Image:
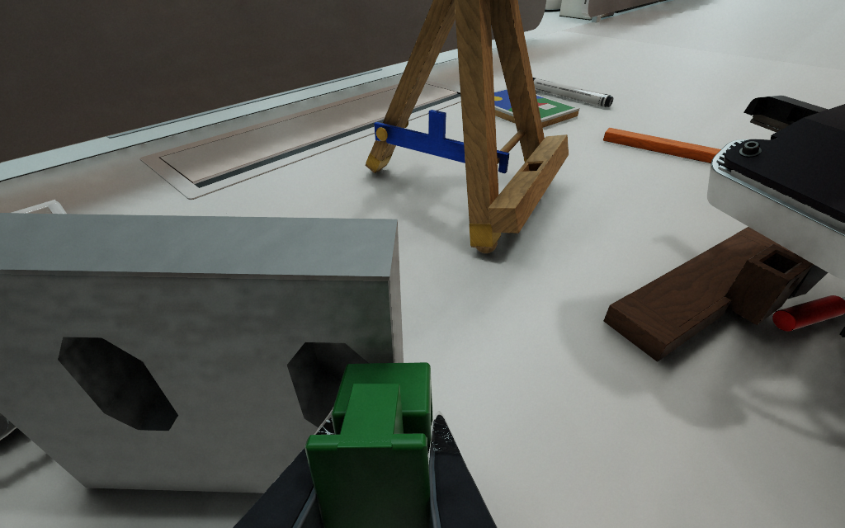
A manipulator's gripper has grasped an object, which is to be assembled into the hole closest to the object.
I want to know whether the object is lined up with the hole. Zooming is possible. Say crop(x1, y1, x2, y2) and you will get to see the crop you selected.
crop(180, 168, 540, 528)
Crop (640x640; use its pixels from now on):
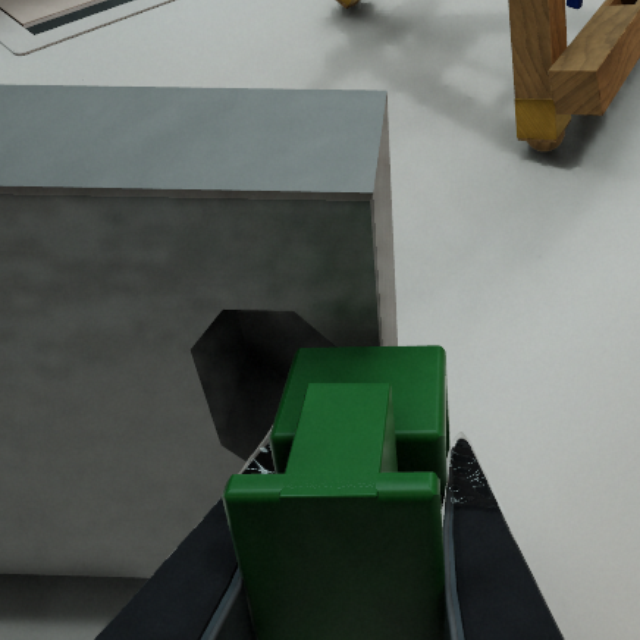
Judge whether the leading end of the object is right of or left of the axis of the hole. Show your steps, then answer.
Leading end at (377, 414), hole at (278, 402)
Gap along the axis ≈ 5.3 mm
Pushed straight in, it lands at (380, 385)
Its miss has a component of 97.7 px right
Scale that way ≈ 6.23 px/mm
Offset = 97.7 / 6.23 = 15.7 mm
Final answer: Right
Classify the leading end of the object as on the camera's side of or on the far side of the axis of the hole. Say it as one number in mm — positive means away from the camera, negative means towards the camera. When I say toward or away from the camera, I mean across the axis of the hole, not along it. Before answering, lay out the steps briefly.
Leading end at (377, 414), hole at (278, 402)
Gap along the axis ≈ 5.3 mm
Pushed straight in, it lands at (380, 385)
Its miss has a component of 30.4 px towards the camera
Scale that way ≈ 3.63 px/mm
Offset = 30.4 / 3.63 = 8.4 mm
Final answer: -8.4
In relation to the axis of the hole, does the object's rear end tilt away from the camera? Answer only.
No
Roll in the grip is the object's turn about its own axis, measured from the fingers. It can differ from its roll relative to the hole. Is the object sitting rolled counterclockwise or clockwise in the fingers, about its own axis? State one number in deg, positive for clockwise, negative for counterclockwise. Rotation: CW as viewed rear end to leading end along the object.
-3
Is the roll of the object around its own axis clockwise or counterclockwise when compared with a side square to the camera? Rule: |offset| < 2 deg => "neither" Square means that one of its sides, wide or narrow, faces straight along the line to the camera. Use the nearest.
Counterclockwise
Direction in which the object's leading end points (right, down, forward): [0.03, -0.43, 0.90]
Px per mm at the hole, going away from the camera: 3.5
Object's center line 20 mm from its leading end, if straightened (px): (364, 548)
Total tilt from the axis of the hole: 13 deg
